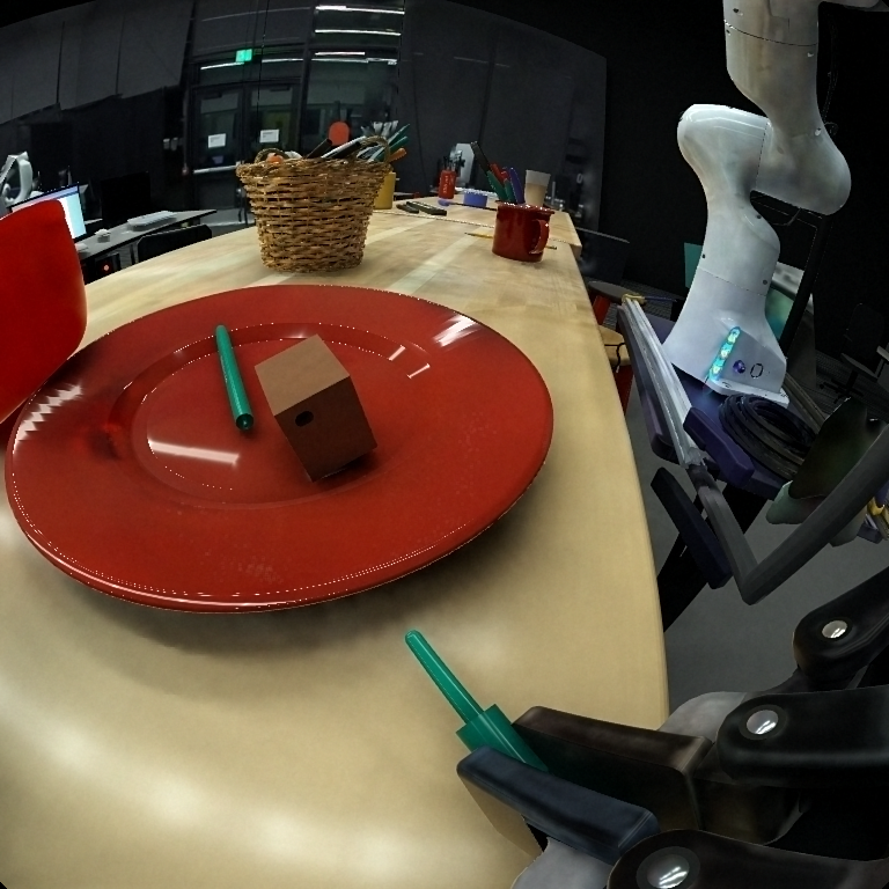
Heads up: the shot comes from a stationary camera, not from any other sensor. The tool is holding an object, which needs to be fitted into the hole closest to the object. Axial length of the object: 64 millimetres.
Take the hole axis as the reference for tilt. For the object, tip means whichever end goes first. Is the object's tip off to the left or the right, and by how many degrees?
The left, 4°
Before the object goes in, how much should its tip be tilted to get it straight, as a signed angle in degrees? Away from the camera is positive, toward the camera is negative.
+8°
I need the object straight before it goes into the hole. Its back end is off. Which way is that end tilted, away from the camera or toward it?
Away from the camera.
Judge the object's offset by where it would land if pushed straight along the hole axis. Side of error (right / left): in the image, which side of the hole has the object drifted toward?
Left
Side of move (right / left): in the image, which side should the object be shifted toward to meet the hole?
Right
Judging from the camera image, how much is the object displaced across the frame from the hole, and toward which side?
3.7 mm toward the left
